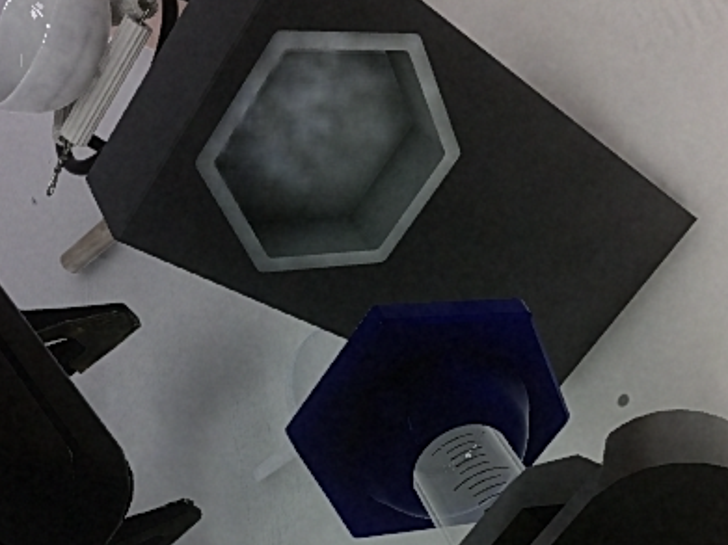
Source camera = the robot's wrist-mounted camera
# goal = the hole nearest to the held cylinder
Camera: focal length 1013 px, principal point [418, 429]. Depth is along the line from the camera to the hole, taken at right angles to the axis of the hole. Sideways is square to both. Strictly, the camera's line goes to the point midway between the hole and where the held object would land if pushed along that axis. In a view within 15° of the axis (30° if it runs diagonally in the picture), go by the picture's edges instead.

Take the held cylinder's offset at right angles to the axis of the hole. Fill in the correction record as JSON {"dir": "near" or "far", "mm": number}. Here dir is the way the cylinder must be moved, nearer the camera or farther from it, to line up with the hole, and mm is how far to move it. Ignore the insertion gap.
{"dir": "near", "mm": 1}

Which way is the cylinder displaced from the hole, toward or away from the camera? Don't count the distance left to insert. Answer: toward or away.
away
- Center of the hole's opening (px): [335, 158]
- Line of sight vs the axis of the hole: 33 degrees
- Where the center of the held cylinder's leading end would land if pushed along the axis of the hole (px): [279, 210]

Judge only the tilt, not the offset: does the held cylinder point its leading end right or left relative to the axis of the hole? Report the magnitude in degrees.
Right, 2 degrees

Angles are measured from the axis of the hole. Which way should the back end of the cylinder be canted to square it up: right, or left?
It should be canted right.
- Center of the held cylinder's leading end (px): [429, 416]
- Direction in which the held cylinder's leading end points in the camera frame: [-0.34, -0.56, 0.76]
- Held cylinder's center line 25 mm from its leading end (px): [477, 492]
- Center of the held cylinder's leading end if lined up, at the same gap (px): [505, 351]

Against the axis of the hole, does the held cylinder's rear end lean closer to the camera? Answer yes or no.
Yes
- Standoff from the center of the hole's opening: 89 mm
